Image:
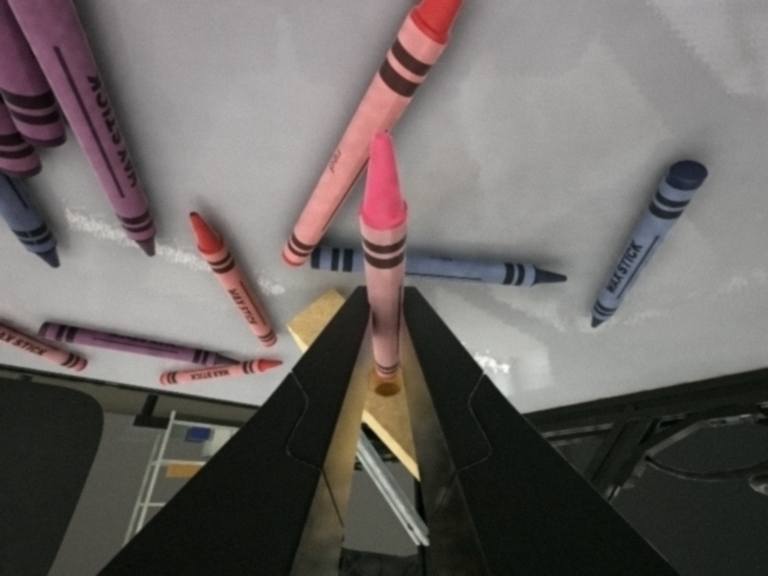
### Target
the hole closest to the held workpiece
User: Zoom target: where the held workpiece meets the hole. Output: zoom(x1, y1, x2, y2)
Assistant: zoom(340, 330, 440, 430)
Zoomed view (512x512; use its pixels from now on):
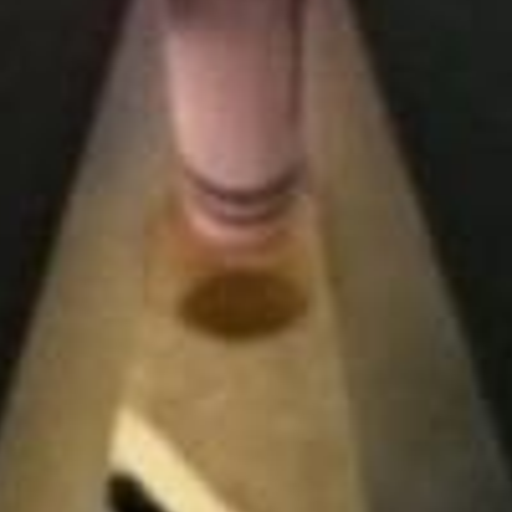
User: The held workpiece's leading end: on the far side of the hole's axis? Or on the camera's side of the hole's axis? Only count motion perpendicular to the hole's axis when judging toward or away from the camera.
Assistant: far side
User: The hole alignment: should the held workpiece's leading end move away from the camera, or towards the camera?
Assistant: towards
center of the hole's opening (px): [239, 250]
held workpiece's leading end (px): [243, 201]
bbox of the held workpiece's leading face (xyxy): [185, 146, 301, 258]
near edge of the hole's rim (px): [245, 343]
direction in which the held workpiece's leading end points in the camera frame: [0.02, 0.53, 0.85]
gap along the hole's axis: 1 mm
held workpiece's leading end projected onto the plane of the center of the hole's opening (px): [244, 207]
